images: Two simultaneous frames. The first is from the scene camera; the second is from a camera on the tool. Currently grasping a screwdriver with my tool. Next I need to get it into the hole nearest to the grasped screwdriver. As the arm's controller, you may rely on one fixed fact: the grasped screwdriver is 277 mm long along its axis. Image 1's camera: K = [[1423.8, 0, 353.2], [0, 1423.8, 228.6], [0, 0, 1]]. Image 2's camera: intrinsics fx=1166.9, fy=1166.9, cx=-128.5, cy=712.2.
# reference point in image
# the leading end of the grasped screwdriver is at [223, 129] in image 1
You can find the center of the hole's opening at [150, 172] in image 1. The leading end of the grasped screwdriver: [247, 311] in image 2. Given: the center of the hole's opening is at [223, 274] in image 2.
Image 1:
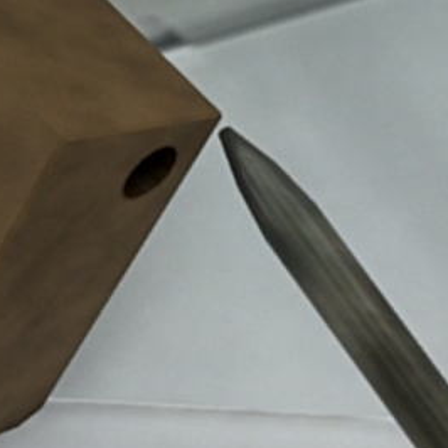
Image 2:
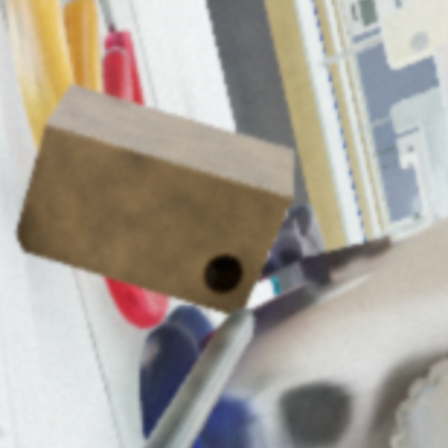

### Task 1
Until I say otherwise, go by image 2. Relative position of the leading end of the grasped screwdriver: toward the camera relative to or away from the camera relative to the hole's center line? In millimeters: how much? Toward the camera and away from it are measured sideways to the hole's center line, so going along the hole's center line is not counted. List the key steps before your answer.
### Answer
Image 2: leading end at [247, 311], hole at [223, 274]
Image 1: leading end at [223, 129], hole at [150, 172]
Let g be the gap along the axis, d the offset away from image 2's camera, and s the offset to the right in image 2
s ≈ 5.4 mm
In image 2 it looks 6.7 mm out along the axis: 0.33 g + 0.94 d - 0.03 s = 6.7
In image 1 it looks 1.9 mm out along the axis: 0.91 g + 0.27 d - 0.31 s = 1.9
Solving: g = 2.0 mm, d = 6.6 mm
=> away, 6.6 mm
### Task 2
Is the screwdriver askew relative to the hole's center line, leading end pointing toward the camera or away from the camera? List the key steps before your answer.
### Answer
Leading end at [247, 311]
50 mm back along its center line: [190, 397]
If it were straight, that would be at [236, 422]
The difference has a component of 21.4 px toward the camera
At about 5.62 px/mm, that's 21.4 / 5.62 = 3.8 mm
Its tail end leans asin(3.8 / 50) = 4° that way, so its leading end points away from the camera
=> away
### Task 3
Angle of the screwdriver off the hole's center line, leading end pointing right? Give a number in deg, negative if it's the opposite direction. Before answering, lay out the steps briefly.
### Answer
Leading end at [247, 311]
50 mm back along its center line: [190, 397]
If it were straight, that would be at [236, 422]
The difference has a component of 48.5 px left
At about 6.18 px/mm, that's 48.5 / 6.18 = 7.8 mm
Its tail end leans asin(7.8 / 50) = 9° that way, so its leading end points right
=> 9
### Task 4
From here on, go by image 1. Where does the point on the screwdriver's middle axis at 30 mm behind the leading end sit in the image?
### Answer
[389, 365]
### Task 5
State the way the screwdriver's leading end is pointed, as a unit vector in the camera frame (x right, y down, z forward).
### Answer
[-0.57, -0.79, 0.23]
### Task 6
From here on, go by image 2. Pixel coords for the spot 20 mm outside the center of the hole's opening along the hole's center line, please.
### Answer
[217, 312]
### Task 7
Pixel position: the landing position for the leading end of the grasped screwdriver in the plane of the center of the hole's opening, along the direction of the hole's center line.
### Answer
[247, 307]
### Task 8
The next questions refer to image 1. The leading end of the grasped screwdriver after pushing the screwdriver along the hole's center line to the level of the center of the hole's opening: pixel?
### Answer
[210, 116]
